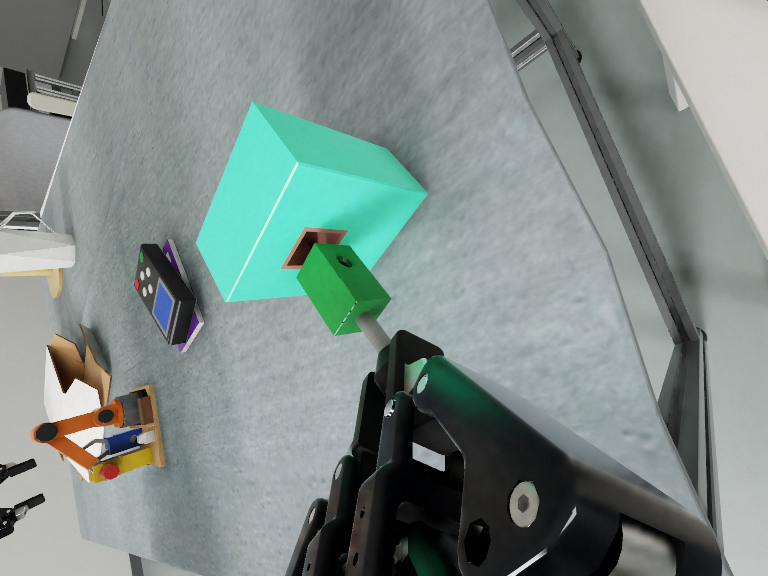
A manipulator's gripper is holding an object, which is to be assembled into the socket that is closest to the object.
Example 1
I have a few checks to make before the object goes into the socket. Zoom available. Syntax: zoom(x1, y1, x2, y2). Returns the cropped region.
zoom(270, 180, 500, 410)
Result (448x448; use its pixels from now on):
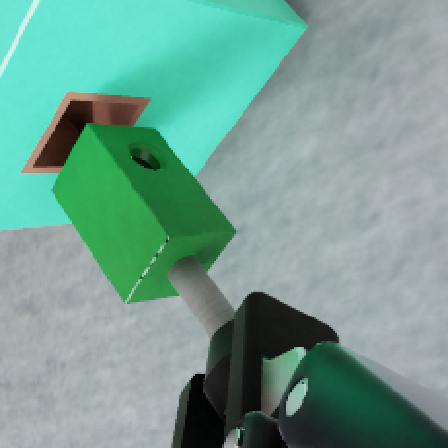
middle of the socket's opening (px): (87,135)
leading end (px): (103,158)
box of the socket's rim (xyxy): [32, 99, 140, 167]
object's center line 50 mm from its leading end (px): (210,307)
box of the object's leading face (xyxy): [49, 121, 155, 190]
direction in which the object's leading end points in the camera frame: [-0.55, -0.69, 0.47]
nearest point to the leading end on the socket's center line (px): (103,159)
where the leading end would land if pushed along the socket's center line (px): (87,134)
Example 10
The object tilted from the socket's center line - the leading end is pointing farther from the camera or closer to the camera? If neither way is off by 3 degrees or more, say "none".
farther
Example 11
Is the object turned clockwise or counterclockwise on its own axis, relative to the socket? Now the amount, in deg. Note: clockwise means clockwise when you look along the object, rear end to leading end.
0 degrees
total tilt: 5 degrees
